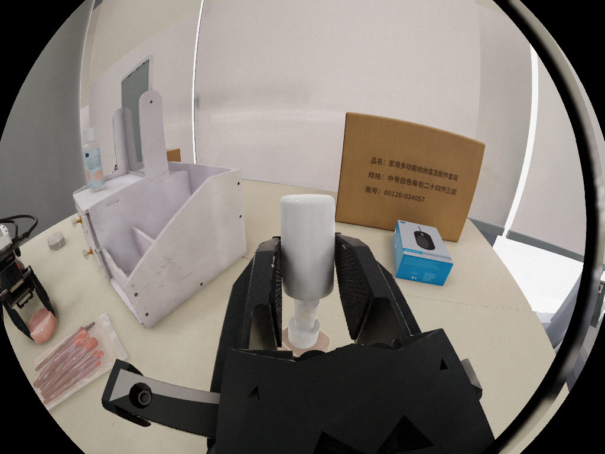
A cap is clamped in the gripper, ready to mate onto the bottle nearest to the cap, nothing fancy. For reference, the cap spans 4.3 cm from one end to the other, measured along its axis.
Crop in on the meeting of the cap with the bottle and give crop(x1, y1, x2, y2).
crop(220, 180, 420, 380)
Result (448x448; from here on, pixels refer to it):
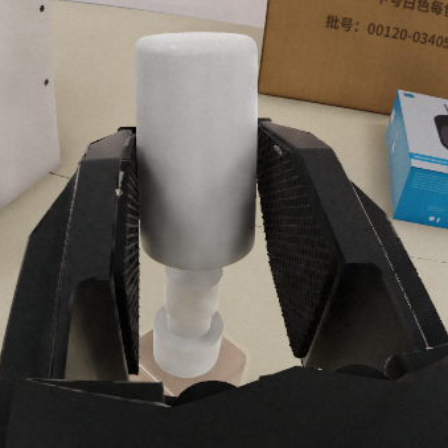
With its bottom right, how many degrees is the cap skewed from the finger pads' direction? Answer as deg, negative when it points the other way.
1.1
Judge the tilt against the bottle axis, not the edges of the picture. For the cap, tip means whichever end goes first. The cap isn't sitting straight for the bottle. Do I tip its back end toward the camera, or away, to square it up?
Toward
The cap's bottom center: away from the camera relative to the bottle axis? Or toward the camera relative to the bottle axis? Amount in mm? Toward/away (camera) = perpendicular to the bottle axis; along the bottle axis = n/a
Toward, 9.0 mm
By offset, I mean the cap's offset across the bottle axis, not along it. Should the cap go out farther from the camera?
Yes
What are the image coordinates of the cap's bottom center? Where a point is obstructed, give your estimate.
(197, 241)
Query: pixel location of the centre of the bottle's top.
(194, 267)
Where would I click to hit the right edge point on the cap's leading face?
(254, 241)
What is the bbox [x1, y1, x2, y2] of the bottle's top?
[165, 247, 223, 288]
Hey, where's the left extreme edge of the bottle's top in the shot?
(165, 264)
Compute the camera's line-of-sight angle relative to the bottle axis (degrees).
43.8°
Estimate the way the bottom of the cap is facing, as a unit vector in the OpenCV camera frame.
[0.02, 0.98, 0.22]
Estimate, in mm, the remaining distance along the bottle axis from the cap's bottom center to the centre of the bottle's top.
17.6 mm
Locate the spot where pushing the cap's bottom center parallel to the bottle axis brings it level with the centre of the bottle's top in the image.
(192, 294)
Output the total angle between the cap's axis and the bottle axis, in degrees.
15.1°
